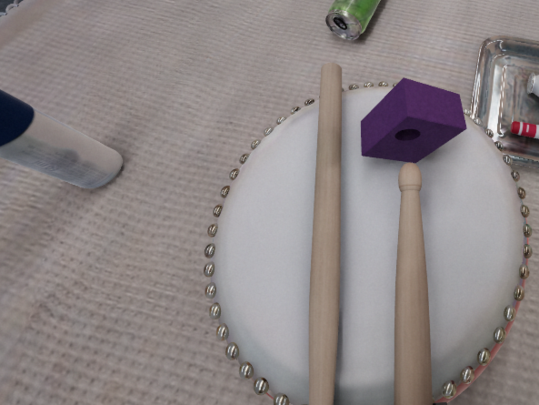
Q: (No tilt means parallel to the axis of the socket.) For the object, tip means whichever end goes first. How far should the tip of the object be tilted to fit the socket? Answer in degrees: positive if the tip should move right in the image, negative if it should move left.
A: -5.1°
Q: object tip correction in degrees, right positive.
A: -5.1
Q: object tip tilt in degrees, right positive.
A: 5.1
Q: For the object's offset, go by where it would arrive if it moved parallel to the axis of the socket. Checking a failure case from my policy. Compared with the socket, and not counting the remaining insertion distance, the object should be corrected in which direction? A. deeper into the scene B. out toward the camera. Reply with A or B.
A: B
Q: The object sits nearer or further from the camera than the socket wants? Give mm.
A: Further, 2 mm.
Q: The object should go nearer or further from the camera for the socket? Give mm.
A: Nearer, 2 mm.
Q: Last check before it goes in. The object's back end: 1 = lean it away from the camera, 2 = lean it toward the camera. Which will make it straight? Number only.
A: 2
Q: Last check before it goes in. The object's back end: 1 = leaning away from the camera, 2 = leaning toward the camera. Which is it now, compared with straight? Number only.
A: 1
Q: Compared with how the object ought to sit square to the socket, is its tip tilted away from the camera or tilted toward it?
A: Toward it
